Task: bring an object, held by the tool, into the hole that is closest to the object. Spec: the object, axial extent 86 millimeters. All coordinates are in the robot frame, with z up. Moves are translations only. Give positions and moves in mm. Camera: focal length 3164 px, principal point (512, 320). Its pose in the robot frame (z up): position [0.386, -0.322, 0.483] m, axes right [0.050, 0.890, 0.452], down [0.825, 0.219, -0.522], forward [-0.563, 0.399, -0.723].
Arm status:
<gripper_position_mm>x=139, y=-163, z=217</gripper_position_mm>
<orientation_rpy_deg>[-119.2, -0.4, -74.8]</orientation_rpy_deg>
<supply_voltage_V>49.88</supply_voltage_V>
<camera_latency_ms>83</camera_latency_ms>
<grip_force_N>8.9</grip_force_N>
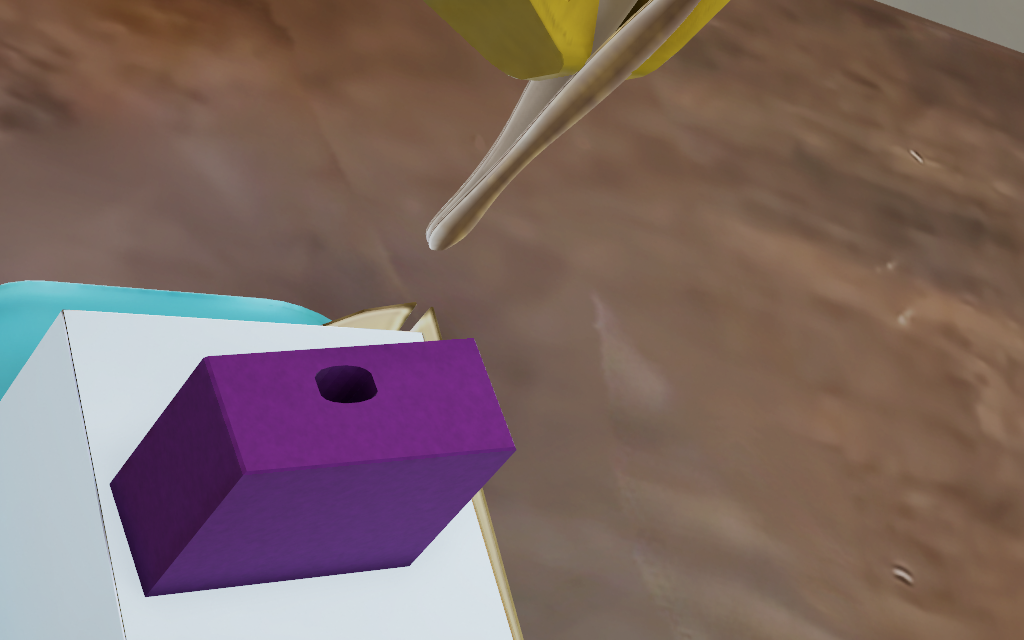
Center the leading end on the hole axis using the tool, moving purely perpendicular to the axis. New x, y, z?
x=138, y=-159, z=217
